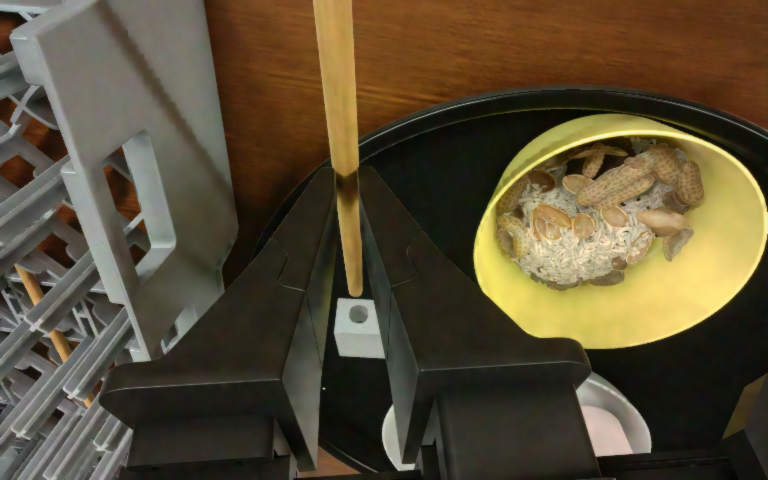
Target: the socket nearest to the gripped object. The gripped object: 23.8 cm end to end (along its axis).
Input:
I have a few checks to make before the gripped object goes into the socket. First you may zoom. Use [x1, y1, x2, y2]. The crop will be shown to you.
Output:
[320, 250, 420, 350]
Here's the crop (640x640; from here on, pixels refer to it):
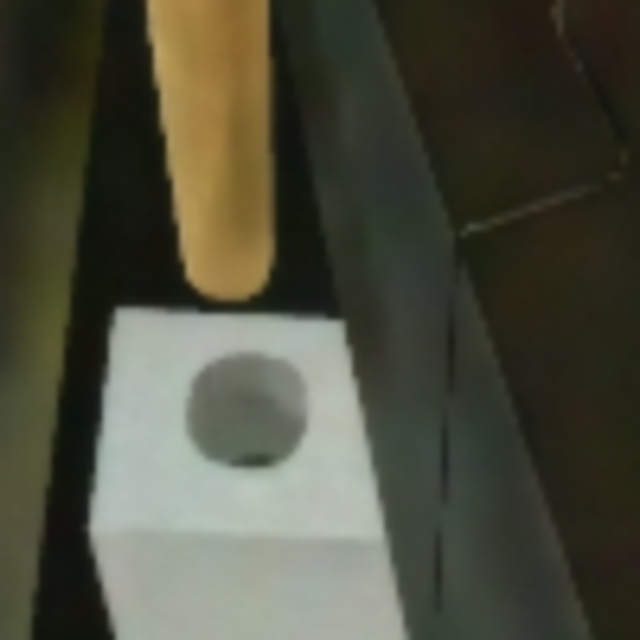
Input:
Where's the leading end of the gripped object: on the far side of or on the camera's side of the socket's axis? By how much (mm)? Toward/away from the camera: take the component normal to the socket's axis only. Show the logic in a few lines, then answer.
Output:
Leading end at (228, 262), socket at (248, 410)
Gap along the axis ≈ 23.3 mm
Pushed straight in, it lands at (244, 382)
Its miss has a component of 27.4 px away from the camera
Scale that way ≈ 10.76 px/mm
Offset = 27.4 / 10.76 = 2.5 mm
So: 2.5 mm to the far side
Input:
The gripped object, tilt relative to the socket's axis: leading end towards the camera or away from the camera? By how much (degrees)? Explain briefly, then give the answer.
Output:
If it were straight, the gripped object would be seen about 27° from end-on
It's seen about 16° from end-on
Its tail end leans 27 - 16 = 11° towards the camera, so its leading end points away from the camera
So: 11° away
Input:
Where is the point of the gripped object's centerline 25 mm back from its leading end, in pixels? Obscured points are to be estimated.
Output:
(221, 169)
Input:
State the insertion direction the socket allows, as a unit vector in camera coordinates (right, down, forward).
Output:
[0.01, 0.53, 0.85]
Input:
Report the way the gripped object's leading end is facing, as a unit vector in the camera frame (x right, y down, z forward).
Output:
[-0.03, 0.36, 0.93]
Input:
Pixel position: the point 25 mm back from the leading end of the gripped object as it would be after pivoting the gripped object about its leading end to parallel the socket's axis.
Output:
(209, 110)
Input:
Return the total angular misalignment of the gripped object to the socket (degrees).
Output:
11
